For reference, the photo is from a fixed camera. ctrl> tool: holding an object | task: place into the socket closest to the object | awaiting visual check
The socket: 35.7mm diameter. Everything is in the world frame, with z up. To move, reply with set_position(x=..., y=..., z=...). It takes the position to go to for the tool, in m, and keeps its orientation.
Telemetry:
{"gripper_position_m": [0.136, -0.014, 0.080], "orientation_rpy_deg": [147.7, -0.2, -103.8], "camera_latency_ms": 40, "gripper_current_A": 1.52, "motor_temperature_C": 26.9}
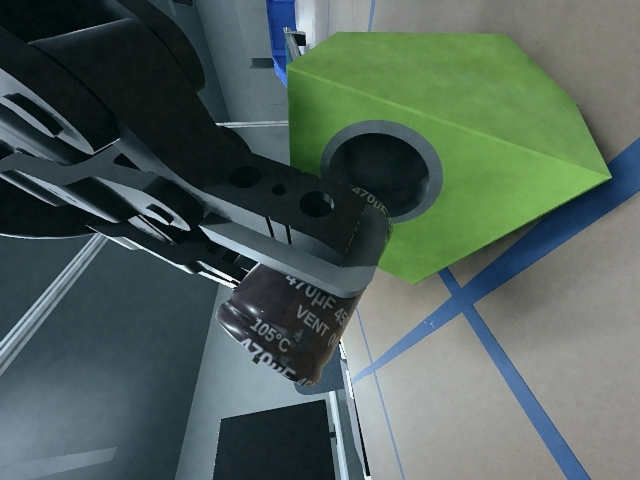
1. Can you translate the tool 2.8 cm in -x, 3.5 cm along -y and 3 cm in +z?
set_position(x=0.108, y=-0.049, z=0.110)
